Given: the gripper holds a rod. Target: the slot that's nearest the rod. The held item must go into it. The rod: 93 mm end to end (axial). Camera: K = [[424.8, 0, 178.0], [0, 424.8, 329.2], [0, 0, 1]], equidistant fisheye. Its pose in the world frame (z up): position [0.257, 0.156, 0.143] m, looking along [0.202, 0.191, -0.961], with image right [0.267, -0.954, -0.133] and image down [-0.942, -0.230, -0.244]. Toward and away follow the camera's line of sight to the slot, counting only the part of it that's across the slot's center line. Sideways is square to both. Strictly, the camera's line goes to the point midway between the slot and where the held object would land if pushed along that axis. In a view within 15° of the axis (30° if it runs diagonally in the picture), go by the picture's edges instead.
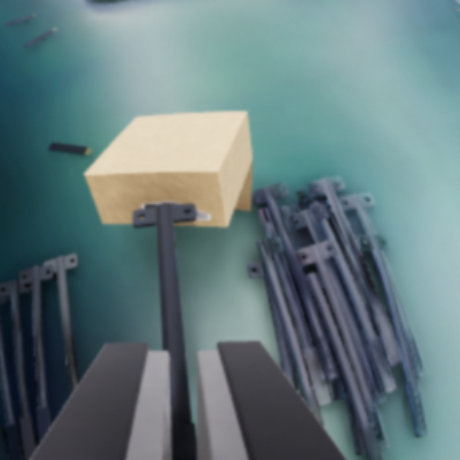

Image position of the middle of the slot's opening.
x=175, y=210
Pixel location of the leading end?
x=163, y=207
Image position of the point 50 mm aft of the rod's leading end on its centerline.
x=173, y=347
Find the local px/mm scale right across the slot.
3.1
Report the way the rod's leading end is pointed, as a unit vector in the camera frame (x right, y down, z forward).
[-0.07, -0.78, 0.62]
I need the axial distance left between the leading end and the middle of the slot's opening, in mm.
9.2 mm
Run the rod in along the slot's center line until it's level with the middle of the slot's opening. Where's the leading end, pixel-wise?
x=173, y=190
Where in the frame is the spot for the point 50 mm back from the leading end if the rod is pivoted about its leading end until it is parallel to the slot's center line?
x=90, y=341
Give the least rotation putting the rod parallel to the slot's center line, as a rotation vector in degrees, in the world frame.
[-9, -1, -19]
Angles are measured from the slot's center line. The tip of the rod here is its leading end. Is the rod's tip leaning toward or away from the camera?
It's leaning away from the camera.
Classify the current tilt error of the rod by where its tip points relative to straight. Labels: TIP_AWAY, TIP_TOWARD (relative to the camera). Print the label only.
TIP_AWAY
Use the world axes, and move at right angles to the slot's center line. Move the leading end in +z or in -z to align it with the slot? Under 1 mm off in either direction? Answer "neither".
-z
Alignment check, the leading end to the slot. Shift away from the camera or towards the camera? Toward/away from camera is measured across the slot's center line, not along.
Away
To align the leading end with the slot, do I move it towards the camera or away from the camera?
Away
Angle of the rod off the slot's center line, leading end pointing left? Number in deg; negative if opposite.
18.8
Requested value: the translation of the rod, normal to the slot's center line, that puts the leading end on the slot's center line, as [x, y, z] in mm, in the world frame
[-3.1, -0.4, -7.1]
